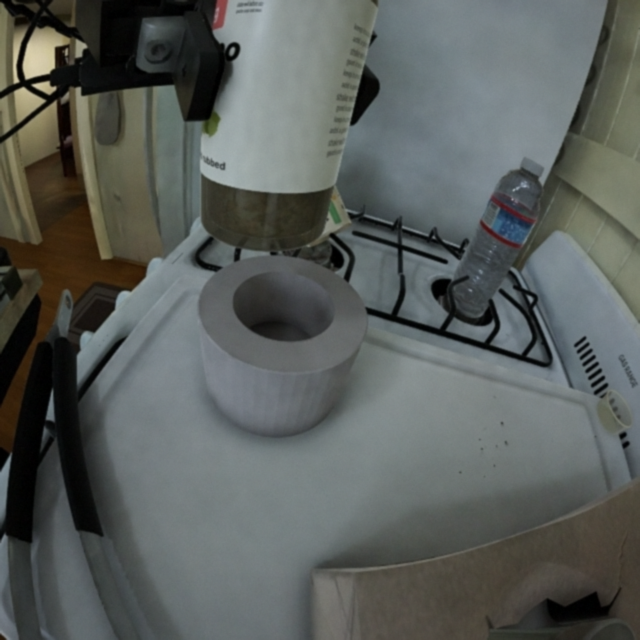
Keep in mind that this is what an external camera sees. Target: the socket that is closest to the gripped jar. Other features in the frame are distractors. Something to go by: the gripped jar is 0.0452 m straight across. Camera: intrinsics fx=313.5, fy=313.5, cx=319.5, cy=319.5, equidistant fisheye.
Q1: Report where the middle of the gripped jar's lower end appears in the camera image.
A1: [262, 222]

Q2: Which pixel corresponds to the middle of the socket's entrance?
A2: [284, 302]

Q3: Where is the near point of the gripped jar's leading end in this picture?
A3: [254, 254]

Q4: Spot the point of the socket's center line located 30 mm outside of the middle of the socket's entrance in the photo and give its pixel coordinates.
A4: [293, 248]

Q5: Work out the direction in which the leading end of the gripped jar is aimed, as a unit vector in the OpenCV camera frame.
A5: [-0.19, 0.71, 0.68]

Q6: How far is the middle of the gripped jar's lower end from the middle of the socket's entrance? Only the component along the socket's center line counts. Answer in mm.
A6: 44.2 mm

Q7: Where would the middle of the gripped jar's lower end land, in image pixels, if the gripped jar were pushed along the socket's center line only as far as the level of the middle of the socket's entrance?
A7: [254, 310]

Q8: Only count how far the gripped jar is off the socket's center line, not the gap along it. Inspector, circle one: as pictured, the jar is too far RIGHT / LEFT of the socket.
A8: Left

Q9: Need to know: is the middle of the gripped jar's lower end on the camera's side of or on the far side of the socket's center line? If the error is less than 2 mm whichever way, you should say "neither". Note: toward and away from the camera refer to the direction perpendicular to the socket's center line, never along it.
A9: camera's side

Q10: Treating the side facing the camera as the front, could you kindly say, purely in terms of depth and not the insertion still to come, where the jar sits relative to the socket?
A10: In front of it
